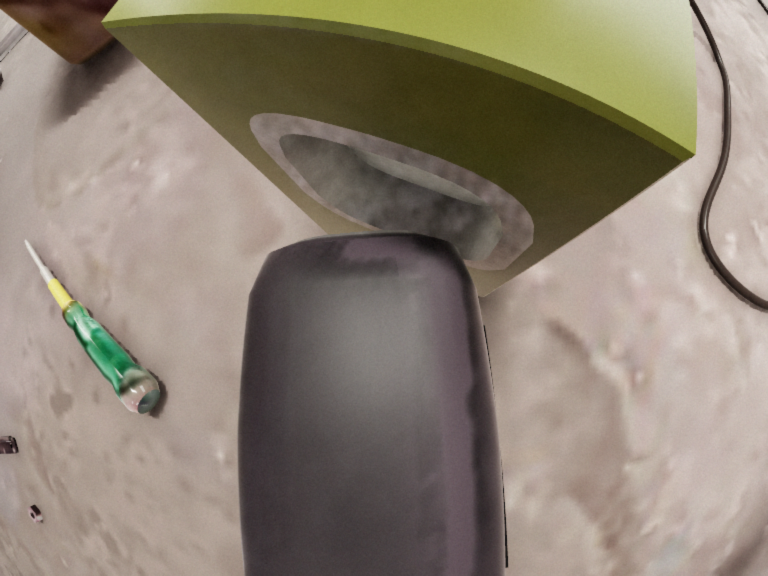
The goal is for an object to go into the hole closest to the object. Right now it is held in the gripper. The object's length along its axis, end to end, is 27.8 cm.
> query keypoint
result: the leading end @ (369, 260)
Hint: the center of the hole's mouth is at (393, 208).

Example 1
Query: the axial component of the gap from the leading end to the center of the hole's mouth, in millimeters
13 mm
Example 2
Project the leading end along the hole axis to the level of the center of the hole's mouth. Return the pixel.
(392, 208)
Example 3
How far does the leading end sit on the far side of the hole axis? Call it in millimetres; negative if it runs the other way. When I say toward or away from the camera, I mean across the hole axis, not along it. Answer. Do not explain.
0
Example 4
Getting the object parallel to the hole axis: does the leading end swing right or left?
right
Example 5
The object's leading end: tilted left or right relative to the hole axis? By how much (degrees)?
left, 24°
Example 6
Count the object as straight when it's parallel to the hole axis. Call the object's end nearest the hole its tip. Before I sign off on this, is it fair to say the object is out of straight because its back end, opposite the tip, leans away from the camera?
No
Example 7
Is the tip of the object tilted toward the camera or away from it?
away
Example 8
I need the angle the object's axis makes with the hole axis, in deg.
27°
